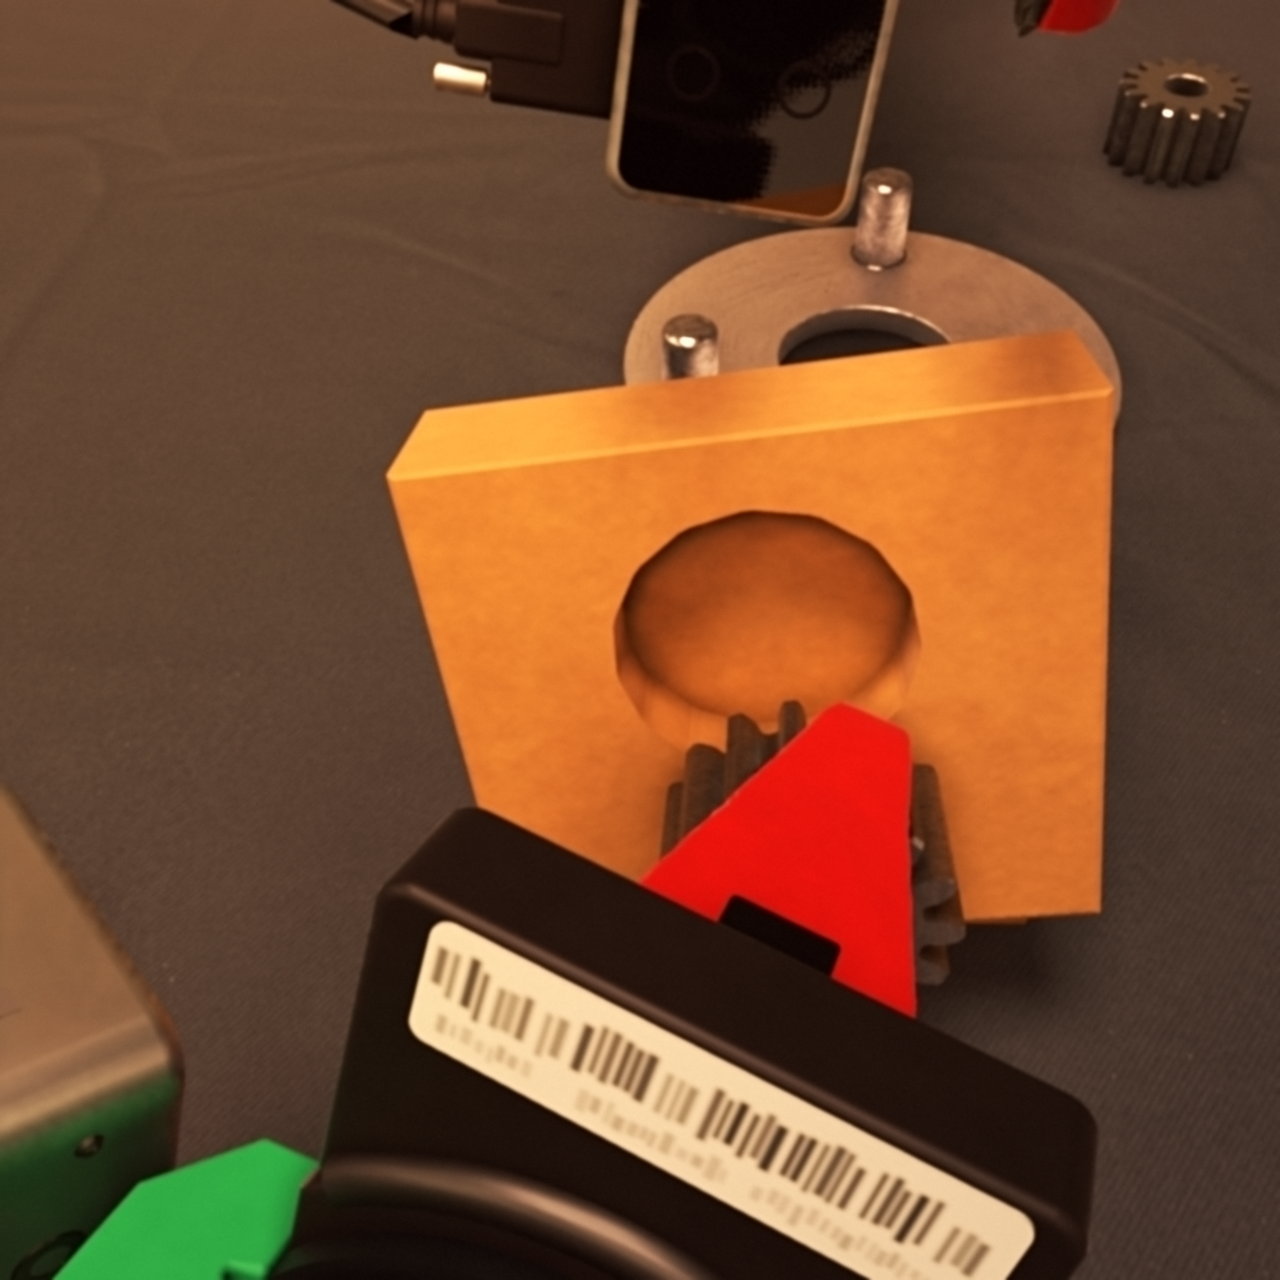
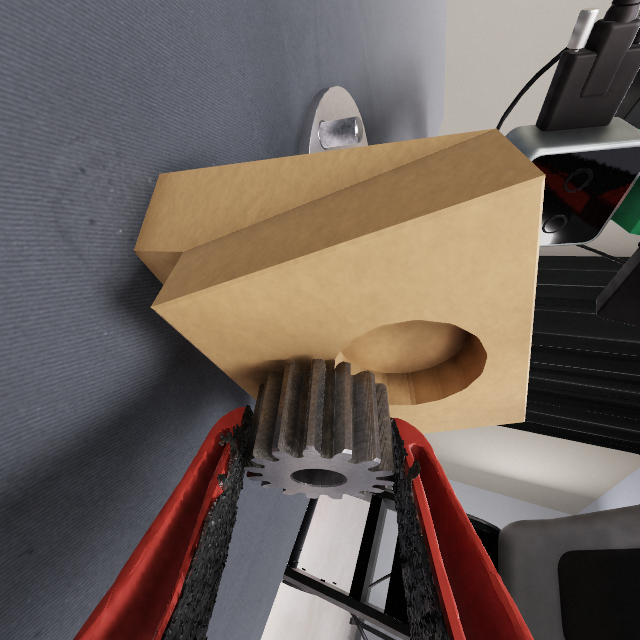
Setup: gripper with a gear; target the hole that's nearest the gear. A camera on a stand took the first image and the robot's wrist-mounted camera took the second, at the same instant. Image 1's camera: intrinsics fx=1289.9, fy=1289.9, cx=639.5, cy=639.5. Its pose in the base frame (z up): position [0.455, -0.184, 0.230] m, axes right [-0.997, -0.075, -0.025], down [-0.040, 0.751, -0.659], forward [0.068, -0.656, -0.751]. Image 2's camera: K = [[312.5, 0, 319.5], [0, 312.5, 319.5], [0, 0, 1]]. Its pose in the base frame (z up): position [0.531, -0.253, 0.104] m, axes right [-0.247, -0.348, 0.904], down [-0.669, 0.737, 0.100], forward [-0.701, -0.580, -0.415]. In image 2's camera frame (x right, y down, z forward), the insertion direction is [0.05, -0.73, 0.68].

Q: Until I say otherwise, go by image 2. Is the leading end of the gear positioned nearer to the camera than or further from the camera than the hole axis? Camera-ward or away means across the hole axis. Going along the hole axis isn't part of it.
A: further
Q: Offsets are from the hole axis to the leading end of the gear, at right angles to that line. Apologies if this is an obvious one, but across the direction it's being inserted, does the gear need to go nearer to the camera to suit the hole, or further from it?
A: nearer
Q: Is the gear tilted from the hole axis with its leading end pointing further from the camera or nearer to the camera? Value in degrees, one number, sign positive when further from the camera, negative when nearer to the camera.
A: 1
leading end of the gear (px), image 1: (803, 812)
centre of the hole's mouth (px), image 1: (765, 649)
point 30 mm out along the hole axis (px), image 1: (766, 775)
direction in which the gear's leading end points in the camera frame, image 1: [0.09, -0.51, 0.85]
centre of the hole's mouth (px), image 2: (407, 370)
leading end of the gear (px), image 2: (323, 395)
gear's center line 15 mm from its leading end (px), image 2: (320, 440)
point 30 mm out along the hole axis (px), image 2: (424, 477)
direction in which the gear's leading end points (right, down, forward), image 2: [0.06, -0.72, 0.69]
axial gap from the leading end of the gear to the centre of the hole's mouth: 2.1 mm
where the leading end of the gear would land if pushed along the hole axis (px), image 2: (323, 390)
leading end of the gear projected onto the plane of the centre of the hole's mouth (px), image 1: (803, 804)
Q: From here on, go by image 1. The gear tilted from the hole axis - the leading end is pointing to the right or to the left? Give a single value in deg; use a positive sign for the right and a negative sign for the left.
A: 1
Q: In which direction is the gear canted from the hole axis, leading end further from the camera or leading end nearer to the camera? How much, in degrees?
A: 0°
